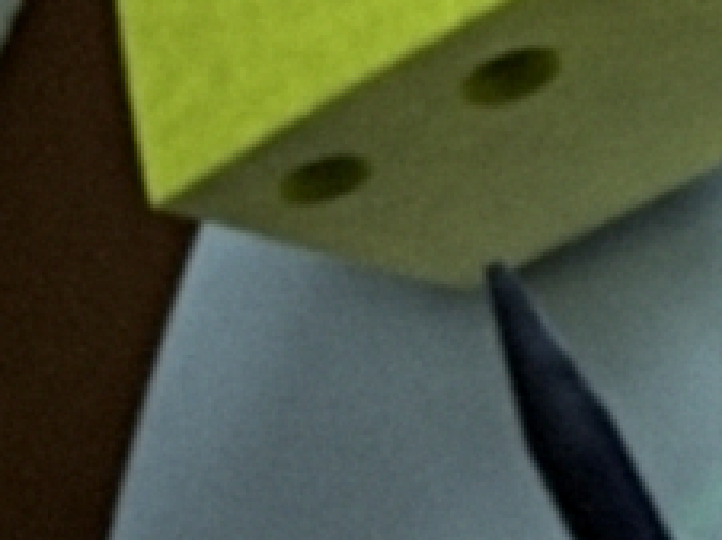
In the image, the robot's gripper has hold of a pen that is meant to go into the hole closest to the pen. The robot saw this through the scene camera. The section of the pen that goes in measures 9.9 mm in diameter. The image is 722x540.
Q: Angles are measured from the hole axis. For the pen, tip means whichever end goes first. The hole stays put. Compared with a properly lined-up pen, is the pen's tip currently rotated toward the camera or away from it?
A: The tip is rotated 14° toward the camera.
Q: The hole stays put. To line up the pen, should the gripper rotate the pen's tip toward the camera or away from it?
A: Rotate the tip 14° away from the camera.
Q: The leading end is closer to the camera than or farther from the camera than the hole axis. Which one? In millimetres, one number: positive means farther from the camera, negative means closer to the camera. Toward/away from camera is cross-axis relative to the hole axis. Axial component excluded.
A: -0.8
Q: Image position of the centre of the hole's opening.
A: [511, 78]
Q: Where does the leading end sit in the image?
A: [492, 262]
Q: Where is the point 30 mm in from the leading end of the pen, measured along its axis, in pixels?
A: [614, 524]
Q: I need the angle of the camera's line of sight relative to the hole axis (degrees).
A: 64 deg
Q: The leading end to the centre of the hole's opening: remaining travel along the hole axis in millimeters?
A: 19.3 mm
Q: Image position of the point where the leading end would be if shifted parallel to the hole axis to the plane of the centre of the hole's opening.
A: [435, 102]
